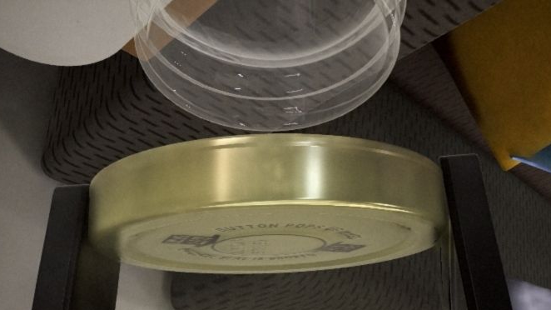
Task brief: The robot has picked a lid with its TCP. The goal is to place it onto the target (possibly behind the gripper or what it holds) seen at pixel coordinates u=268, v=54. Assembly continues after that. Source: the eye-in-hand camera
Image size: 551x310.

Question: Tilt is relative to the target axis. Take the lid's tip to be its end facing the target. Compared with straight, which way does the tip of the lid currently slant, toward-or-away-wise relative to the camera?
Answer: Toward the camera

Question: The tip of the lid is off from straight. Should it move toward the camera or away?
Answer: away

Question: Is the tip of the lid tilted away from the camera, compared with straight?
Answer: No

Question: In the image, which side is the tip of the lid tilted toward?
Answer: Left

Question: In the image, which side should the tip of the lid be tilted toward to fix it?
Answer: Right
